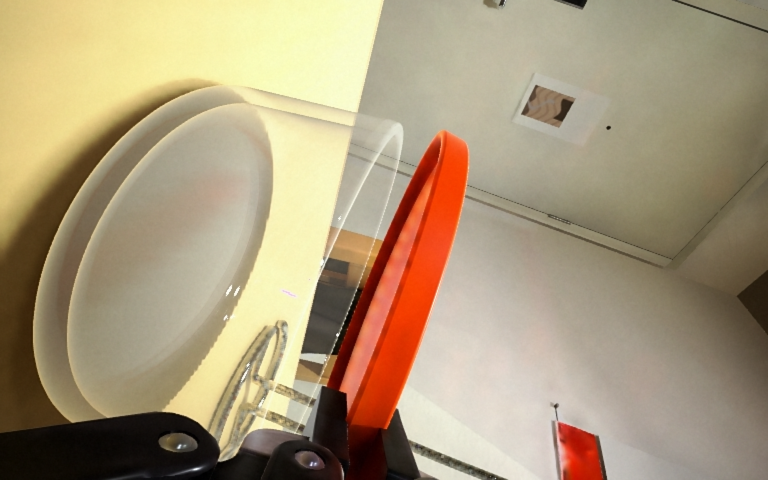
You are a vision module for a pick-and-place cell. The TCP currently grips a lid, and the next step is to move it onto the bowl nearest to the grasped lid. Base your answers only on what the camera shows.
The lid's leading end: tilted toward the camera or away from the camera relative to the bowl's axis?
Toward
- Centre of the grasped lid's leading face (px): [364, 308]
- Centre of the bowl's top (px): [339, 305]
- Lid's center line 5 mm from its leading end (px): [375, 312]
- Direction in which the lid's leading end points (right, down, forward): [-0.93, -0.38, -0.05]
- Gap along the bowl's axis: 10.1 mm
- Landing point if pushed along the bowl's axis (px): [342, 299]
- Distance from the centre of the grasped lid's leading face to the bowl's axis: 7.2 mm
